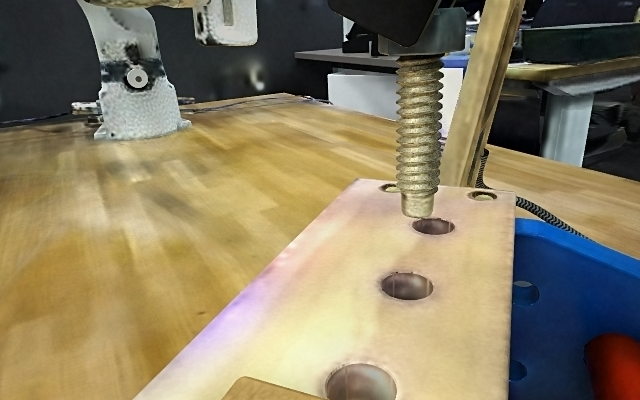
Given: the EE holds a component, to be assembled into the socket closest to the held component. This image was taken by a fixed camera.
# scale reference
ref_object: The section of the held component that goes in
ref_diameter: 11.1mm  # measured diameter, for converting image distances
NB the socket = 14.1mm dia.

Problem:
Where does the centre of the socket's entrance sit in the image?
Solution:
[407, 284]

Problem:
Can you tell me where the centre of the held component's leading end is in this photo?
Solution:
[417, 212]

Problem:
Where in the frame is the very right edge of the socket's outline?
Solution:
[433, 286]

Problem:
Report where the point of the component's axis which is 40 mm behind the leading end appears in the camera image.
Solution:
[419, 59]

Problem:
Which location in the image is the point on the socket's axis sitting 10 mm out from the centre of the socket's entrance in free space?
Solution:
[407, 252]

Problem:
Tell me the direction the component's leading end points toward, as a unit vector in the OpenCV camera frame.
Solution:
[0.06, 0.93, 0.37]

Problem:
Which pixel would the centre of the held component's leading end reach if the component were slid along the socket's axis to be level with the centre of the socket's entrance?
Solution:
[415, 275]

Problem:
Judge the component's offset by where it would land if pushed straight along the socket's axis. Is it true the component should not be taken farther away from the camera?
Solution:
Yes

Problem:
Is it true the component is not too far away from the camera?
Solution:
No
